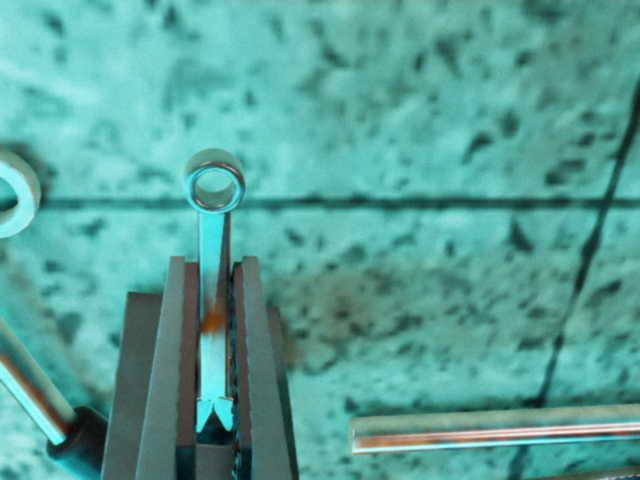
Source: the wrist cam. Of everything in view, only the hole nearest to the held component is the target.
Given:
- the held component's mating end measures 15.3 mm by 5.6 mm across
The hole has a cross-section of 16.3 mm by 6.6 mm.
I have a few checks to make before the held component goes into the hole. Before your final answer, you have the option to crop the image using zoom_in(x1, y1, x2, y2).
zoom_in(140, 210, 410, 480)
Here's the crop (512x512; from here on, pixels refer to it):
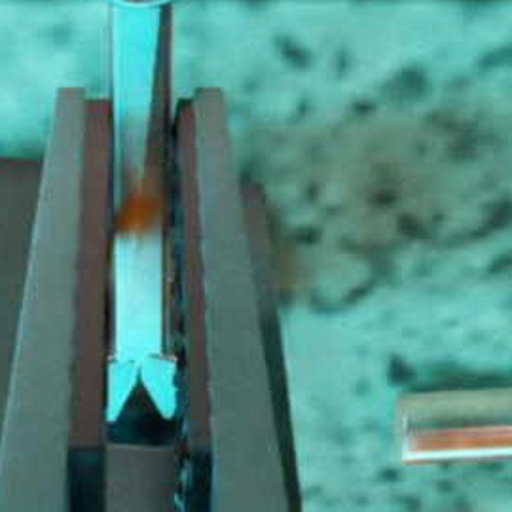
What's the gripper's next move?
Tilt the held component's rear end 8.7° to the right, pivoting on its leading end. Move the held component 3.4 mm to the right and 2.3 mm further from the camera. Then guide it straight in.
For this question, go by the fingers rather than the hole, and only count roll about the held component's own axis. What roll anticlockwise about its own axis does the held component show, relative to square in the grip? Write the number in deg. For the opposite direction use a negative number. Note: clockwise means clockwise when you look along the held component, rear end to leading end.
+1.5
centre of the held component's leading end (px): (139, 410)
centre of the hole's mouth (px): (159, 428)
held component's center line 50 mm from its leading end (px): (139, 117)
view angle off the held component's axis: 43.2°
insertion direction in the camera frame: [-0.23, 0.81, 0.53]
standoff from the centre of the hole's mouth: 5.4 mm
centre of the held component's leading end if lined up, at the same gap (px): (165, 402)
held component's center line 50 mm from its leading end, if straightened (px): (201, 127)
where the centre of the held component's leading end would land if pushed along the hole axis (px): (133, 436)
